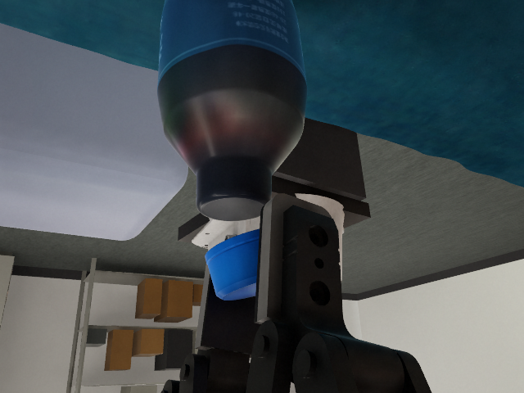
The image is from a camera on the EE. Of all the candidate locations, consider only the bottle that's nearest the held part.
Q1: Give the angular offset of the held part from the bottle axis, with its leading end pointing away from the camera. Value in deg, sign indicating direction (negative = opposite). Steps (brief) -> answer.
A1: Leading end at [255, 243]
10 mm back along its center line: [263, 272]
If it were straight, that would be at [256, 273]
The difference has a component of 0.4 px farther from the camera
At about 0.74 px/mm, that's 0.4 / 0.74 = 0.5 mm
Its rear end leans asin(0.5 / 10) = 3° that way, so its leading end points closer to the camera
Answer: -3
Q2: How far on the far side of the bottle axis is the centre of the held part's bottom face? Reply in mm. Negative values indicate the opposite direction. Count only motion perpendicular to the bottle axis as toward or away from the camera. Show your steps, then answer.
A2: Leading end at [255, 243], bottle at [234, 209]
Gap along the axis ≈ 15.3 mm
Pushed straight on, it lands at [254, 201]
Its miss has a component of 8.2 px closer to the camera
Scale that way ≈ 1.08 px/mm
Offset = 8.2 / 1.08 = 7.6 mm
Answer: -7.6
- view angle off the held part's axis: 76°
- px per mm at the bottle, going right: 2.8
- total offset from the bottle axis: 10.5 mm
